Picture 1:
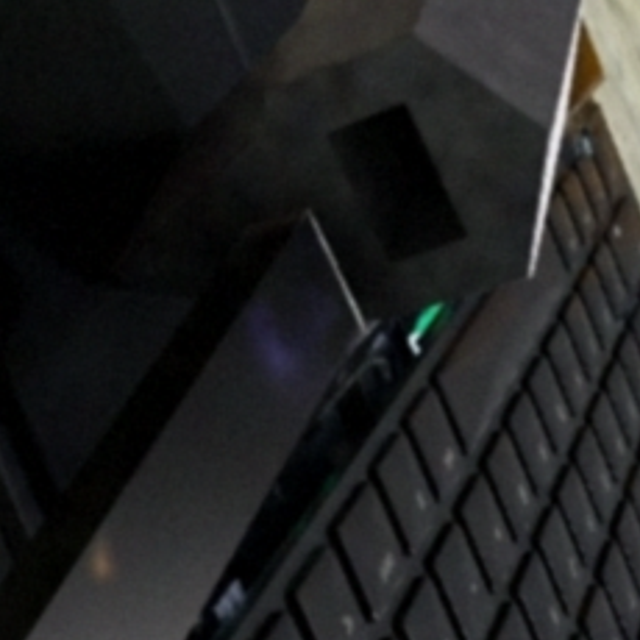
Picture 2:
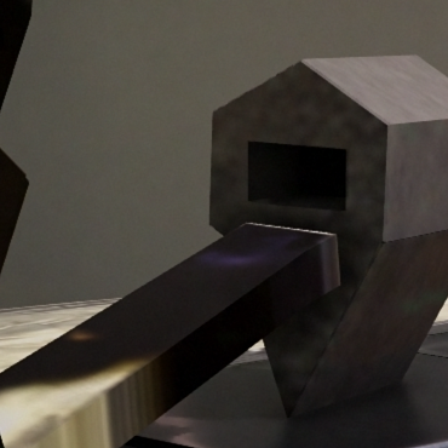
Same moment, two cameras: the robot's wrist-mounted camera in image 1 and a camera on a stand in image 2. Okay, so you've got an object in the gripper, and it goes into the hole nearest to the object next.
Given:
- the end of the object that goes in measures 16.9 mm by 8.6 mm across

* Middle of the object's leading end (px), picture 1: (309, 276)
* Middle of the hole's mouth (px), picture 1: (396, 185)
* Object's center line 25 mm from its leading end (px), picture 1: (225, 410)
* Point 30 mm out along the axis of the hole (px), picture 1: (349, 319)
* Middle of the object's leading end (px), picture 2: (294, 252)
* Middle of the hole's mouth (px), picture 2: (296, 175)
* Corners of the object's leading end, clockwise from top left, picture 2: (246, 222), (341, 232), (343, 283), (248, 272)
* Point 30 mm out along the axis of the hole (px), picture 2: (204, 188)
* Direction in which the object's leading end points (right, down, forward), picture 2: [0.42, -0.33, 0.85]
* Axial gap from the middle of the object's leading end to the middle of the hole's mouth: 0.0075 m
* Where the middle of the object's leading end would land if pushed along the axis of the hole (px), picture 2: (315, 248)
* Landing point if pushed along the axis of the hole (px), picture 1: (321, 245)

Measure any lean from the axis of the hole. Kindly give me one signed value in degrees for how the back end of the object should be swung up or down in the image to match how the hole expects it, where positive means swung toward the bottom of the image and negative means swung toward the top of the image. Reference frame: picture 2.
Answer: -11°

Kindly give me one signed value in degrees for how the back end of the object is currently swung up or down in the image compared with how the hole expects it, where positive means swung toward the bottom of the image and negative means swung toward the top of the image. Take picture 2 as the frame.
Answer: +11°

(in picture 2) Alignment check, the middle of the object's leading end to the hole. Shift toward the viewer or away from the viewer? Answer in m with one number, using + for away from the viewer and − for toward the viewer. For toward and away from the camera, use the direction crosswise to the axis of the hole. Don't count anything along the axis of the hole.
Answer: +0.0013

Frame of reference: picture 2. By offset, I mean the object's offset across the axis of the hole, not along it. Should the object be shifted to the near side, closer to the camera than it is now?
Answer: No

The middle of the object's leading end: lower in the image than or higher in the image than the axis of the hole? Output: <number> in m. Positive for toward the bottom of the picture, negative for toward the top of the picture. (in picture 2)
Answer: +0.0121

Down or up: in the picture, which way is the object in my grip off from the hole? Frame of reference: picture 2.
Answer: down

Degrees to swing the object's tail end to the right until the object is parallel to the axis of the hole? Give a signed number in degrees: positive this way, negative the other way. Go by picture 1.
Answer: +7
